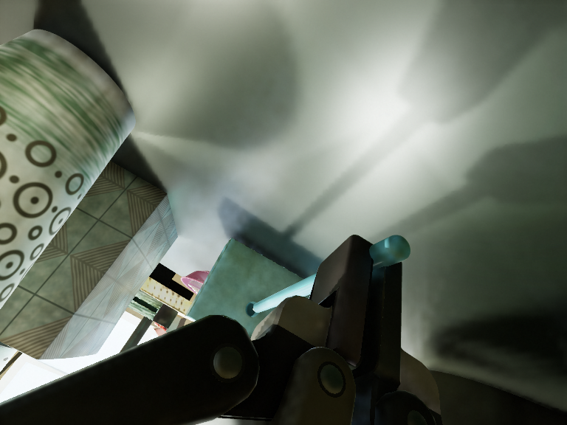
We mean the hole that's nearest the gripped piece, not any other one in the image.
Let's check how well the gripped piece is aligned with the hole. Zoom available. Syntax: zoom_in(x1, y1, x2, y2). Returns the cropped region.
zoom_in(210, 240, 310, 340)
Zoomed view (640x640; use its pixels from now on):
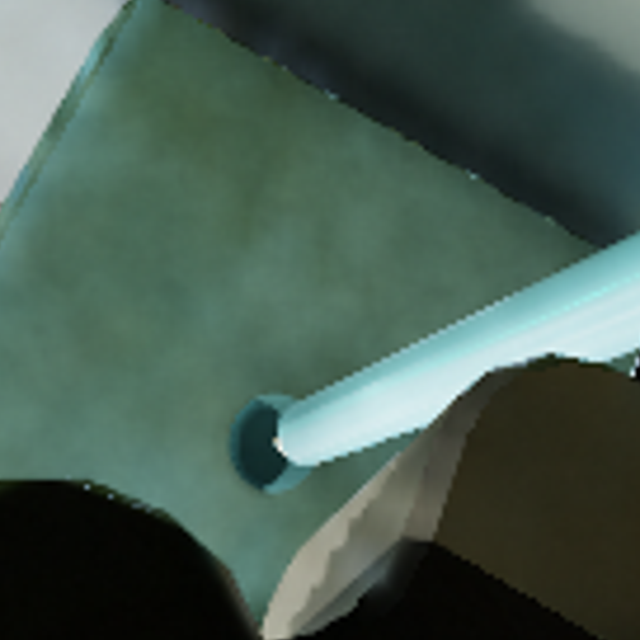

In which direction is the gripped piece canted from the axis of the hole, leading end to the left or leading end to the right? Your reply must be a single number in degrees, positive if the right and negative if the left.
+2.5

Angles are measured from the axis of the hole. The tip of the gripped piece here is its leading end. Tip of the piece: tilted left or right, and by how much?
Right by 2.5°

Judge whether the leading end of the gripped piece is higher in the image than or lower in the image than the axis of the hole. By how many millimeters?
0.2 mm lower

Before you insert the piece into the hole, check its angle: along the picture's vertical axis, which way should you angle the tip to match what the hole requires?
Up
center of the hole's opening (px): (274, 442)
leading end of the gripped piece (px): (280, 444)
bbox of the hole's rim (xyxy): [228, 393, 319, 491]
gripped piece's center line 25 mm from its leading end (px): (330, 423)
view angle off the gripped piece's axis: 13.0°

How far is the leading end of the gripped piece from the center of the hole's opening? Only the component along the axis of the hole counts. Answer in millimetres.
Unclear when looking along the axis: probably 0 to 9 mm. A look from the side would settle it.
